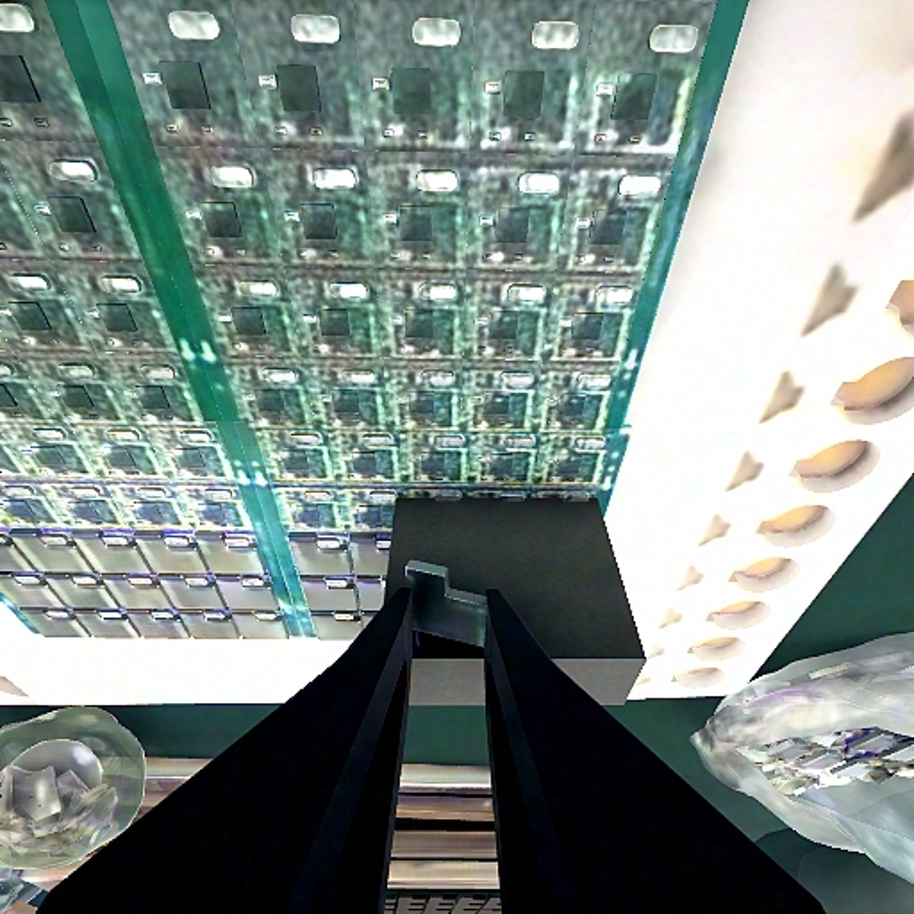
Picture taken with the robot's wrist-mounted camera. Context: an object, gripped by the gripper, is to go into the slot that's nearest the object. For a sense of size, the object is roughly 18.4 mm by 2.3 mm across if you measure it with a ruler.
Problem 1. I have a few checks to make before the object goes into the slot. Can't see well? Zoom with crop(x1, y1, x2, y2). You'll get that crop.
crop(330, 480, 590, 740)
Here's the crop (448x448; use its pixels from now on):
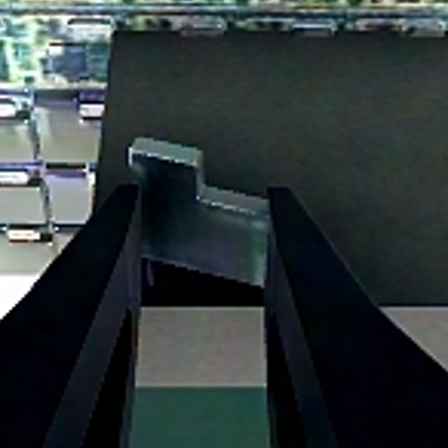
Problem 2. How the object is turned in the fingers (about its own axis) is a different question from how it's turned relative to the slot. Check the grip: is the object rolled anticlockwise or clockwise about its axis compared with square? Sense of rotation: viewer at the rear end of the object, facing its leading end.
clockwise
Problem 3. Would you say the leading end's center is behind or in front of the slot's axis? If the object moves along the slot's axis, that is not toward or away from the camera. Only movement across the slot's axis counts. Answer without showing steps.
in front
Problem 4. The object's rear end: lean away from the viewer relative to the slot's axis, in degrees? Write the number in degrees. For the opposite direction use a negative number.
+8
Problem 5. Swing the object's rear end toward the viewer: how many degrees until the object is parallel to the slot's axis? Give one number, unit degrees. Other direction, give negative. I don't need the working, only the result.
+8
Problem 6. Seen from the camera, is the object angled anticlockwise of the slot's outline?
No
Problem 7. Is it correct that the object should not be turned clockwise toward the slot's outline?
Yes
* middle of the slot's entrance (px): [230, 263]
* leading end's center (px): [203, 265]
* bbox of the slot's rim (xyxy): [147, 242, 314, 286]
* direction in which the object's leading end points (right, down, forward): [-0.01, 0.84, 0.55]
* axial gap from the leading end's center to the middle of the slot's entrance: 4 mm
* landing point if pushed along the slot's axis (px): [203, 280]
